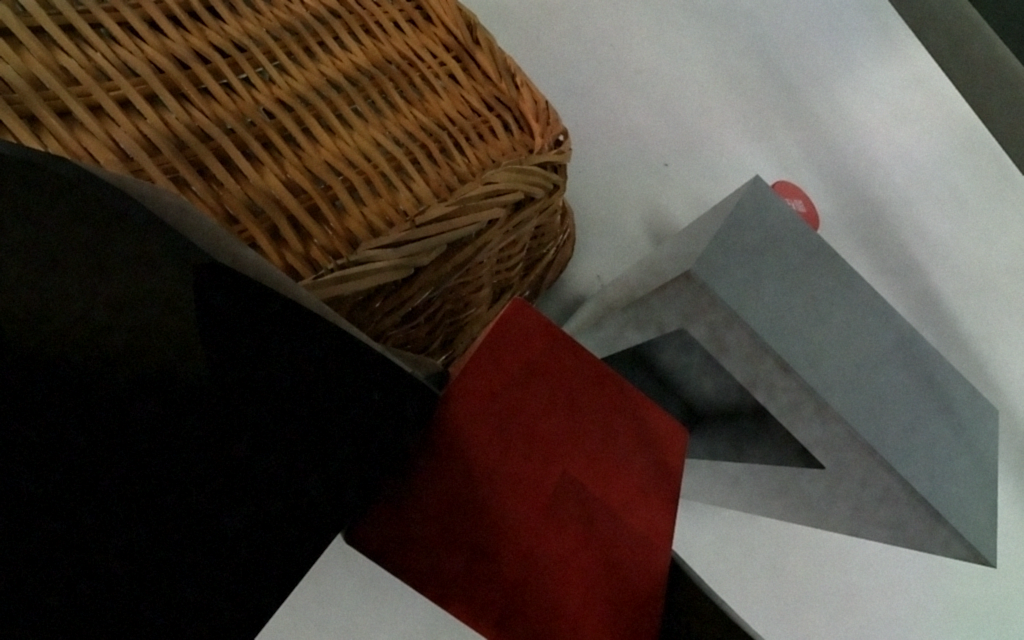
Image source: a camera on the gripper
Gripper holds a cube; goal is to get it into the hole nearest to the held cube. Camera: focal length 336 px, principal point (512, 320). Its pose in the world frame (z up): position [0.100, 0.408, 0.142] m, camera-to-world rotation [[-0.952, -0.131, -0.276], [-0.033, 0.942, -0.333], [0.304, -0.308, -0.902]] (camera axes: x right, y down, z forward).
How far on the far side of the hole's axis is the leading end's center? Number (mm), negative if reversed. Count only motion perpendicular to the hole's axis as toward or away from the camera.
-16
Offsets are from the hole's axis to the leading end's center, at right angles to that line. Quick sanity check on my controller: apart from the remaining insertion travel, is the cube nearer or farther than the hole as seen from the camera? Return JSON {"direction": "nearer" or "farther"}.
{"direction": "nearer"}
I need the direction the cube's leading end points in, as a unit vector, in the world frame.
[-0.51, -0.83, -0.22]
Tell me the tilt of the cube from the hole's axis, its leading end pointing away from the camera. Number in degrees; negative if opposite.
8
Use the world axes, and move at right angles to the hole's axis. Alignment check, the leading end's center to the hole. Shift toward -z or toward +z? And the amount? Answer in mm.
2 mm -z
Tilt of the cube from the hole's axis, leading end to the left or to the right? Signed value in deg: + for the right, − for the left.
-13
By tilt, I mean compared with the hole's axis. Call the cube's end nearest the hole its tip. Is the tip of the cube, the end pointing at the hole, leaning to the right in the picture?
No
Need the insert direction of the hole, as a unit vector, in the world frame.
[-0.64, -0.77, 0.00]
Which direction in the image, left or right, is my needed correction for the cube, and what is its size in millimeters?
Right, 32 mm
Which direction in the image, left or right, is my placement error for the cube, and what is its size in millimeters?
Left, 32 mm
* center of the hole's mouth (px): (679, 406)
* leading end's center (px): (548, 393)
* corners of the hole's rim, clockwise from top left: (583, 365), (683, 326), (828, 470), (677, 458)
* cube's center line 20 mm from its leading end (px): (516, 459)
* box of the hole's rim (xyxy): [583, 326, 828, 470]
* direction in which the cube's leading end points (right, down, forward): [0.45, -0.65, 0.61]
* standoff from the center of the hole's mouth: 29 mm
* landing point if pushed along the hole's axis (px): (603, 325)
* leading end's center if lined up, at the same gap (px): (636, 484)
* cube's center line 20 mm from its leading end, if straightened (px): (501, 452)
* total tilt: 15°
